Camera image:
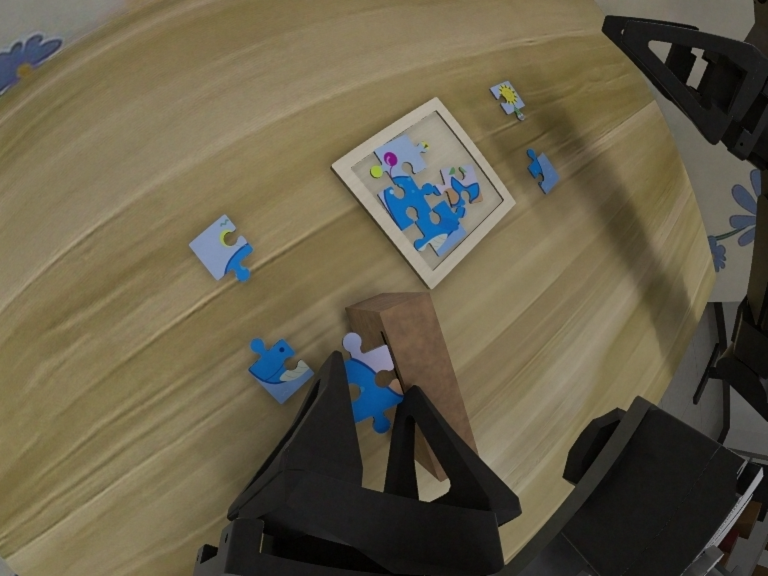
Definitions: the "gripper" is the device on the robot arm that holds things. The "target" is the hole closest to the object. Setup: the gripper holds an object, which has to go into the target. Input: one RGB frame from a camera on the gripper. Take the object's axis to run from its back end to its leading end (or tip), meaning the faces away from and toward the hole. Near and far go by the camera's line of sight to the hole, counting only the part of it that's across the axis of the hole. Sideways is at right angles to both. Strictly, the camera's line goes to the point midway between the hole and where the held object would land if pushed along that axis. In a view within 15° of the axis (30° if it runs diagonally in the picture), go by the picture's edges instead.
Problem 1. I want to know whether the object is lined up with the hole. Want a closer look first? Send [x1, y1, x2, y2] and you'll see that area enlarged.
[300, 280, 490, 470]
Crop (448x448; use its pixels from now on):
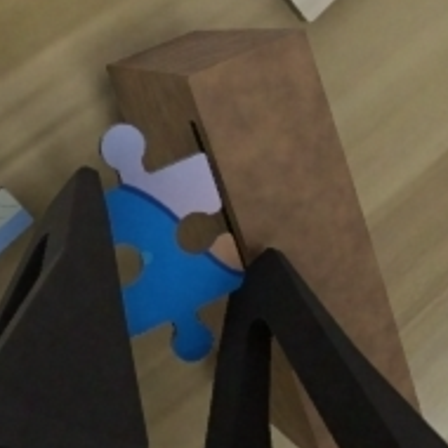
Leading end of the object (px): (224, 218)
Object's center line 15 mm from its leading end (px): (158, 247)
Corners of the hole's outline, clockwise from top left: (188, 120), (195, 121), (273, 342), (266, 337)
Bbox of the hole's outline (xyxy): [188, 120, 273, 342]
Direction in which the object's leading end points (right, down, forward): [0.88, -0.32, 0.35]
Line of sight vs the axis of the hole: 74°
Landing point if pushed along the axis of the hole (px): (236, 212)
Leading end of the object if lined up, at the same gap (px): (221, 241)
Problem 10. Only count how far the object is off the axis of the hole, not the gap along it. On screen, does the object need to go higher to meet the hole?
No
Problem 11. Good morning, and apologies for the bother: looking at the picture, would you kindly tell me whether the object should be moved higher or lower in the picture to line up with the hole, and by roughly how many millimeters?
Lower, by 4.1 mm
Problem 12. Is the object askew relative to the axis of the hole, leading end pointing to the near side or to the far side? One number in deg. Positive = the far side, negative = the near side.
1
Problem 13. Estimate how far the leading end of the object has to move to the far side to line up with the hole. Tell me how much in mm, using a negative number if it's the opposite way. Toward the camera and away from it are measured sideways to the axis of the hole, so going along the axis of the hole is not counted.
10.2
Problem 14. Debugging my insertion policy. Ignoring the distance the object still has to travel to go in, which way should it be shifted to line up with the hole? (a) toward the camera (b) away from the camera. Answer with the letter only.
b
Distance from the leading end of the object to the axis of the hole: 11.0 mm
